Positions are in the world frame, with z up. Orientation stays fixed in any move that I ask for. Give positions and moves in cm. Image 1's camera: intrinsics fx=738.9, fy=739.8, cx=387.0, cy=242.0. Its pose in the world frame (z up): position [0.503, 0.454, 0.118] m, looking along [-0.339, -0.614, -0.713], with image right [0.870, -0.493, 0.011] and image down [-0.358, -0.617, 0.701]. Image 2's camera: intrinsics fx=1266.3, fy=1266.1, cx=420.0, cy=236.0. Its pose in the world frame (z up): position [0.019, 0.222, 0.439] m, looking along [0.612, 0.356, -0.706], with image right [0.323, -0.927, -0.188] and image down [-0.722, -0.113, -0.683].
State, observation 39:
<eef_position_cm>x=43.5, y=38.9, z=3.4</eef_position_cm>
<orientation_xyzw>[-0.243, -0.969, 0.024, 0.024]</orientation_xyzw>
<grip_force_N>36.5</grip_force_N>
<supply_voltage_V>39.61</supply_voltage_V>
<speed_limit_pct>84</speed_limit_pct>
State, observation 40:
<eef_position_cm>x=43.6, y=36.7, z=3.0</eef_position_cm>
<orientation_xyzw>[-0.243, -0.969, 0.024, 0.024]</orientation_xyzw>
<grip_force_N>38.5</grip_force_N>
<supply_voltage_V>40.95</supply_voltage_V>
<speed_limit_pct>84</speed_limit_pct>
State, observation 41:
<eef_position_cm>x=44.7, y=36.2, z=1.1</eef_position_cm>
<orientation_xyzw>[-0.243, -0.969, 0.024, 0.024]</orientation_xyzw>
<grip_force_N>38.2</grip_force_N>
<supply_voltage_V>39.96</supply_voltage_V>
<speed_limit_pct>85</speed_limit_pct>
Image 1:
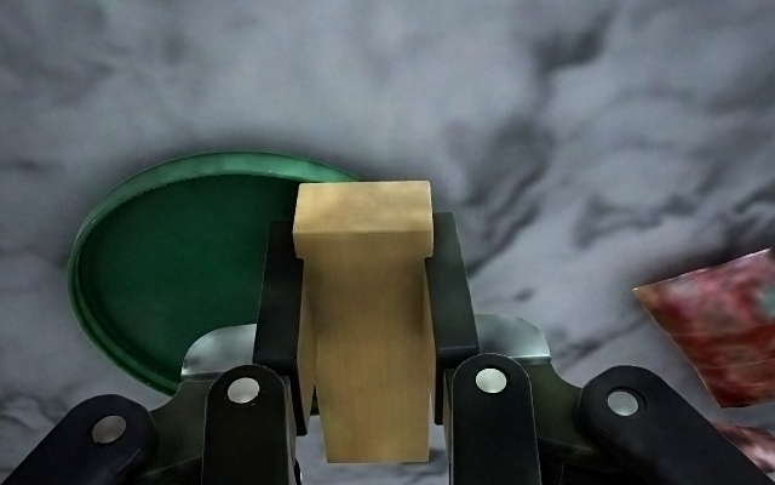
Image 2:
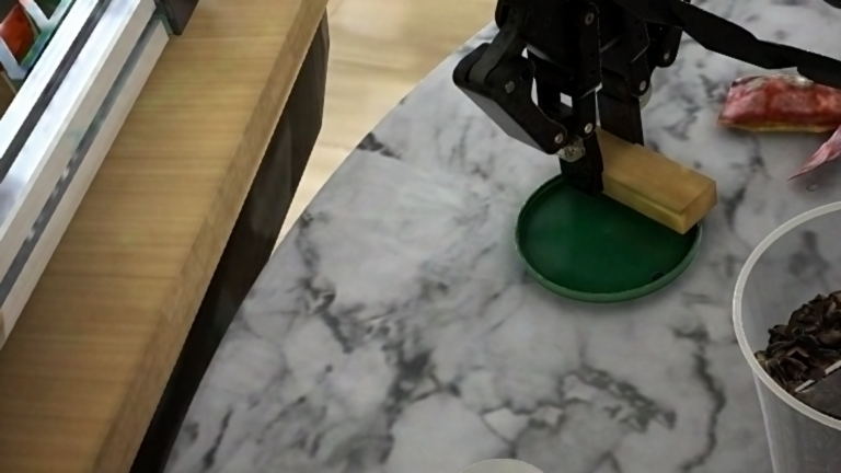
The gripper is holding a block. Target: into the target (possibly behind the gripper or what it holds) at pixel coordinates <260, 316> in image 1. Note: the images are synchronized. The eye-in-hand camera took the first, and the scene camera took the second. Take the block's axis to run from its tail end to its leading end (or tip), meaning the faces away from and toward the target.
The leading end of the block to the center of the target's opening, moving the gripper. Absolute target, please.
x=42.3, y=37.2, z=0.8

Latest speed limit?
85%

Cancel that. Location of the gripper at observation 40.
x=43.6, y=36.7, z=3.0
